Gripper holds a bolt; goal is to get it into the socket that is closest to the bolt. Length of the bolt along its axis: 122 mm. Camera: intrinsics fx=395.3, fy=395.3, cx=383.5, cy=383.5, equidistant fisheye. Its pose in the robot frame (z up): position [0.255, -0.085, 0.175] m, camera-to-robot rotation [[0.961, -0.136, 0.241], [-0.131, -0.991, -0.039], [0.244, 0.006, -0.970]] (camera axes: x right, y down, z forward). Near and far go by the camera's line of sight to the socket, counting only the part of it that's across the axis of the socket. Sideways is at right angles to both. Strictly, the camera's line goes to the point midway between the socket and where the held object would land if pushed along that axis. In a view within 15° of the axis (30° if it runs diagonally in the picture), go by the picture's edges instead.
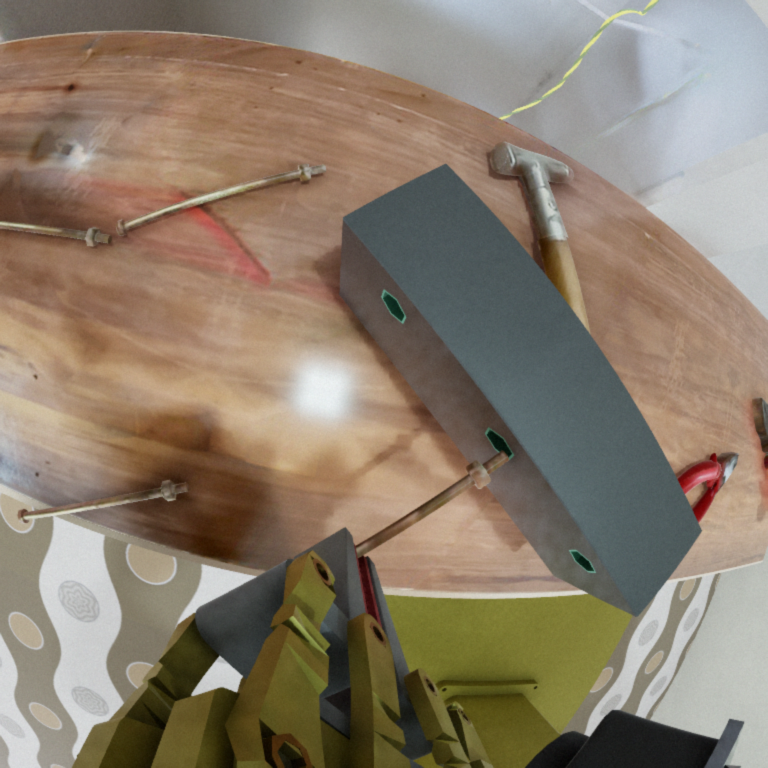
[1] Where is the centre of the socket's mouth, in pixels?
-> [499, 444]
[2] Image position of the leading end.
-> [505, 455]
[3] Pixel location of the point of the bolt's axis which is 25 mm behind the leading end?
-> [448, 494]
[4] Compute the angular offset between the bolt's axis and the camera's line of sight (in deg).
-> 77.3
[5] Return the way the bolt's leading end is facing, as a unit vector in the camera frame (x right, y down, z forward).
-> [0.84, -0.54, 0.07]
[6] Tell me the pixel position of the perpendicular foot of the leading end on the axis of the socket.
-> [495, 447]
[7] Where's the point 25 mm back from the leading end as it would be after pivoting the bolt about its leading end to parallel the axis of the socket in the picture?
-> [454, 500]
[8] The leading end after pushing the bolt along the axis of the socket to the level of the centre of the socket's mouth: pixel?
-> [508, 452]
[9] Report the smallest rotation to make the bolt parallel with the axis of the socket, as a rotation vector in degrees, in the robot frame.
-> [-4, 7, 3]
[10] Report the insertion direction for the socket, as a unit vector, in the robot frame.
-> [0.88, 0.47, 0.00]
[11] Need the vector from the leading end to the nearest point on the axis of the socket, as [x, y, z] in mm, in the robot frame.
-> [-1.5, 2.8, -4.2]
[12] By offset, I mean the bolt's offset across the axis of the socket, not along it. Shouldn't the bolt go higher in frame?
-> Yes
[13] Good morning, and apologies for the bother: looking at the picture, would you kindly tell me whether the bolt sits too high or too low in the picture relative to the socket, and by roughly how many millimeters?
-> Too low, by 4.7 mm
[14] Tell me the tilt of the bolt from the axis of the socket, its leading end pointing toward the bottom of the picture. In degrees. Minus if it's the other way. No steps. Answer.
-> 6.4
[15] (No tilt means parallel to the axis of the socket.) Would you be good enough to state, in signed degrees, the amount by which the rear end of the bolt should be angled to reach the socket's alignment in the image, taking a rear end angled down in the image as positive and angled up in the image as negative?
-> +6.4°
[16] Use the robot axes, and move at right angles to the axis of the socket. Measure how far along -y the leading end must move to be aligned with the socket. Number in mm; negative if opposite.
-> -2.8
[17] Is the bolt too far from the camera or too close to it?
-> Too close to the camera, by 2.3 mm.
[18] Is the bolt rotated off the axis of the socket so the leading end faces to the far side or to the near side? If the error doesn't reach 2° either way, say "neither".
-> Near side
